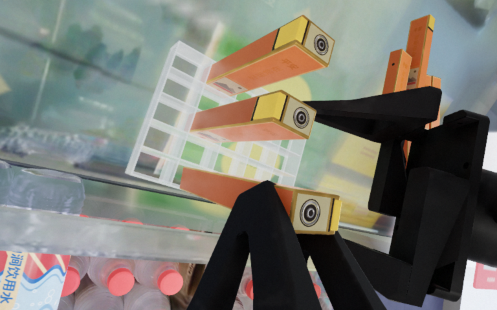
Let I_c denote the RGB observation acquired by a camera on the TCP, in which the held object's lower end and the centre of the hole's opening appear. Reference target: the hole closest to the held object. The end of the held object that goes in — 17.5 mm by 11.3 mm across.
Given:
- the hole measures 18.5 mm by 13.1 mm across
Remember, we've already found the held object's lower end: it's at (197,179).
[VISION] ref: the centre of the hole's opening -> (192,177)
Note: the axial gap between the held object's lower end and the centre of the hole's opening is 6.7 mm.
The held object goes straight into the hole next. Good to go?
Not yet. Turn the held object 9° clockwise, as seen from its back end. Then slide it straight in.
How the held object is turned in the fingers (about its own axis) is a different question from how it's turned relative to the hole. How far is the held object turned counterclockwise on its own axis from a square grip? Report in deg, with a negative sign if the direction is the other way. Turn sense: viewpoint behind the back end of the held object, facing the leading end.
12
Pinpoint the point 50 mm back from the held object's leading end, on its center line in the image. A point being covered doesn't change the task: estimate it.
(252,195)
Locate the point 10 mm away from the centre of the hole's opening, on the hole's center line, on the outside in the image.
(200,179)
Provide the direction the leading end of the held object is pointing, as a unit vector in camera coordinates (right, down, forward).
[-0.53, -0.04, 0.84]
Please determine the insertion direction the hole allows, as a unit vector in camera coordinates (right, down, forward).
[-0.54, -0.02, 0.84]
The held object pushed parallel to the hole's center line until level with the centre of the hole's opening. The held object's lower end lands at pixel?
(192,178)
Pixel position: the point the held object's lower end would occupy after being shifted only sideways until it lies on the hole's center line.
(197,179)
